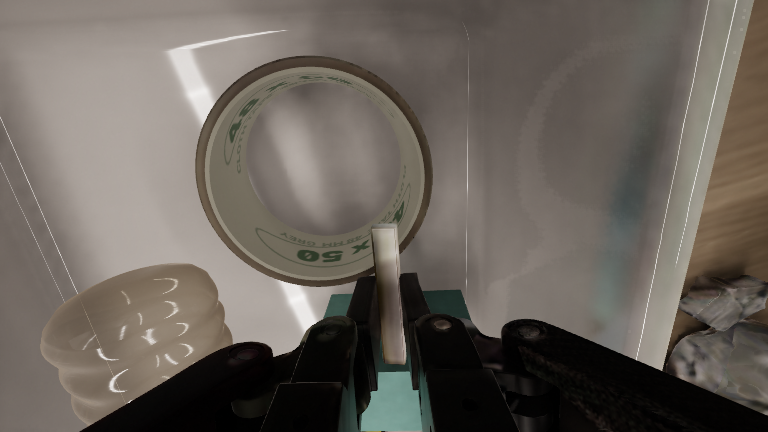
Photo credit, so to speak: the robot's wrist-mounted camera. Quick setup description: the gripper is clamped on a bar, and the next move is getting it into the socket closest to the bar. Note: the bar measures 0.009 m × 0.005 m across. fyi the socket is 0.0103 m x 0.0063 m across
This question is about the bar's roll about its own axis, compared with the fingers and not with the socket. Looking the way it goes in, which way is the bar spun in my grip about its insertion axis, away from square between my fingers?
Clockwise
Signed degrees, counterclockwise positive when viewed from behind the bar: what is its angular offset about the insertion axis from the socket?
-7
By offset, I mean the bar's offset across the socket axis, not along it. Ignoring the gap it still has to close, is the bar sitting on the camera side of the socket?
Yes
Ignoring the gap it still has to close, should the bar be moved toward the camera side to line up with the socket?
No
